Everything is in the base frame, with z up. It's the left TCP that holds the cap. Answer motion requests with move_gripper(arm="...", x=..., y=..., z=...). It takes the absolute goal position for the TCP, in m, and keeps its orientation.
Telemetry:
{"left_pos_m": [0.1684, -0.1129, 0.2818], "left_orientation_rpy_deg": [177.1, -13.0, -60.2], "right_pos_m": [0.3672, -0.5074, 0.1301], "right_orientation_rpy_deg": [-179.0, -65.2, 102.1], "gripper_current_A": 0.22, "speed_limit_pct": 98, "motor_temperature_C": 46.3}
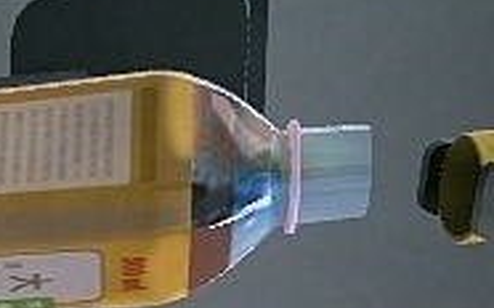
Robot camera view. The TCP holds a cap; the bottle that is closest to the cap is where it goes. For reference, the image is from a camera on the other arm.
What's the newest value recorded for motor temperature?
46.3 C
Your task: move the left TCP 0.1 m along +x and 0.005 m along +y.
move_gripper(arm="left", x=0.2684, y=-0.1079, z=0.2818)
